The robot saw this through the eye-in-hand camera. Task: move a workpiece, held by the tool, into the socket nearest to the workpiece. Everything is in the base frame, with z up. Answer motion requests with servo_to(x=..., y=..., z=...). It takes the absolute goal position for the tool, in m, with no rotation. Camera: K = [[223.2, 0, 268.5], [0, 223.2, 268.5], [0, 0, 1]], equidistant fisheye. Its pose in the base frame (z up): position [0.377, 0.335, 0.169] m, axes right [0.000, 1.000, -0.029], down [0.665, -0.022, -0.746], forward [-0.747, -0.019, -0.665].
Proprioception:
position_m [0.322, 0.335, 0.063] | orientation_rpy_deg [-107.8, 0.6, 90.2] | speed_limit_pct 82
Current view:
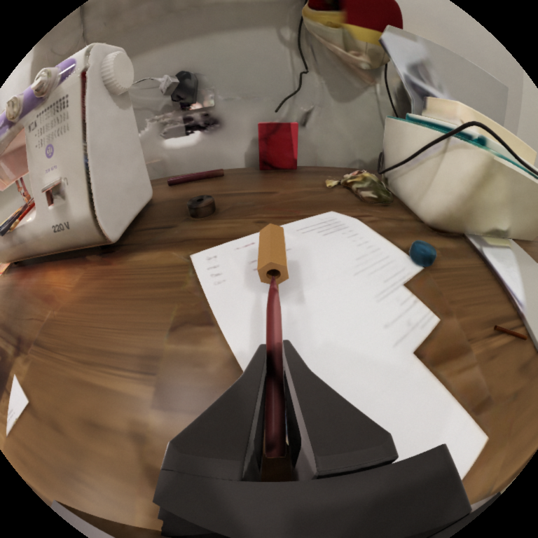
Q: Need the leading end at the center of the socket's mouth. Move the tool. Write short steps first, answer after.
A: Now at [0.322, 0.335, 0.063]
Move by [-0.002, 0.000, 0.000]
x: 0.322 - 0.002 = 0.320
y: 0.335 + 0.000 = 0.335
z: 0.063 + 0.000 = 0.063
Answer: servo_to(x=0.320, y=0.335, z=0.063)
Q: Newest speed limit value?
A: 82%
